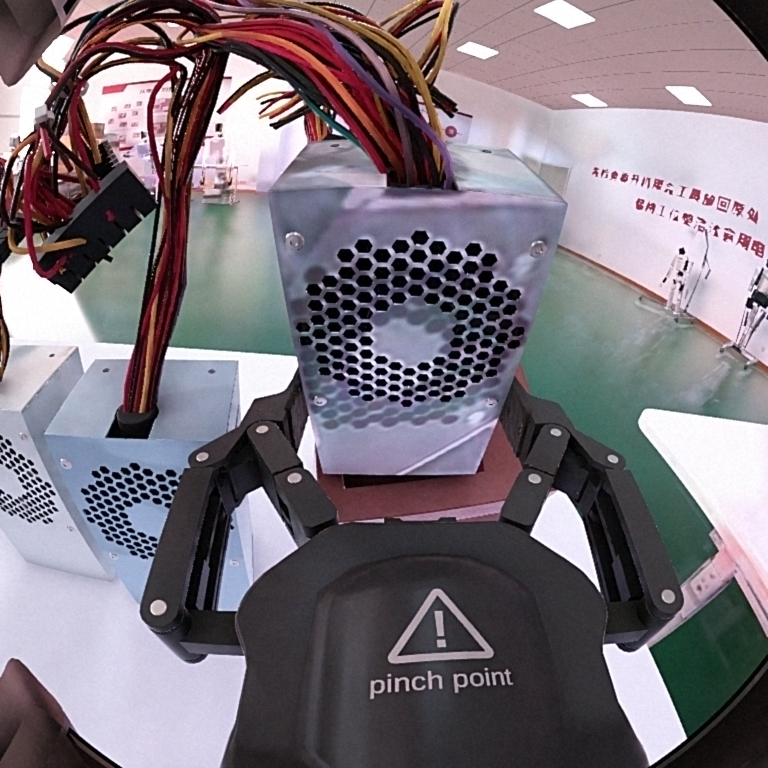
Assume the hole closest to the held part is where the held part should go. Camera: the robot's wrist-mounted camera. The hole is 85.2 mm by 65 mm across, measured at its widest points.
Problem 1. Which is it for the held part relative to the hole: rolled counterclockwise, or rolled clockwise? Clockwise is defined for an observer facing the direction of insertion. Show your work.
Across its leading end, its midline runs from [328, 426] to [468, 427]
Matched to the hole, that would run from [328, 433] to [466, 420]
So it's rolled about 7° clockwise
Answer: clockwise

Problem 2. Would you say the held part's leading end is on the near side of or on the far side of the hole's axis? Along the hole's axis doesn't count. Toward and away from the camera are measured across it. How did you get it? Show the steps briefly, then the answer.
Leading end at [398, 427], hole at [408, 430]
Gap along the axis ≈ 10.4 mm
Pushed straight in, it lands at [397, 434]
Its miss has a component of 5.1 px to the near side
Scale that way ≈ 1.48 px/mm
Offset = 5.1 / 1.48 = 3.4 mm
Answer: near side

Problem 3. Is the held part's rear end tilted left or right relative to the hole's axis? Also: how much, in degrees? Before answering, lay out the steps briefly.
Leading end at [398, 427]
50 mm back along its center line: [402, 367]
If it were straight, that would be at [404, 382]
The difference has a component of 3.4 px left
At about 2.08 px/mm, that's 3.4 / 2.08 = 1.6 mm
Its rear end leans asin(1.6 / 50) = 2° that way, so its leading end points right
Answer: left, 2°

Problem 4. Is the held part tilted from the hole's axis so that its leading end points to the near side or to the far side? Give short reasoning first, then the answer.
Leading end at [398, 427]
50 mm back along its center line: [402, 367]
If it were straight, that would be at [404, 382]
The difference has a component of 15.1 px to the far side
At about 1.74 px/mm, that's 15.1 / 1.74 = 8.7 mm
Its rear end leans asin(8.7 / 50) = 10° that way, so its leading end points to the near side
Answer: near side
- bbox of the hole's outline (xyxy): [335, 379, 485, 488]
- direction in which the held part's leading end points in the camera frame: [-0.01, 0.67, 0.75]
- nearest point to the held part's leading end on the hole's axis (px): [409, 423]
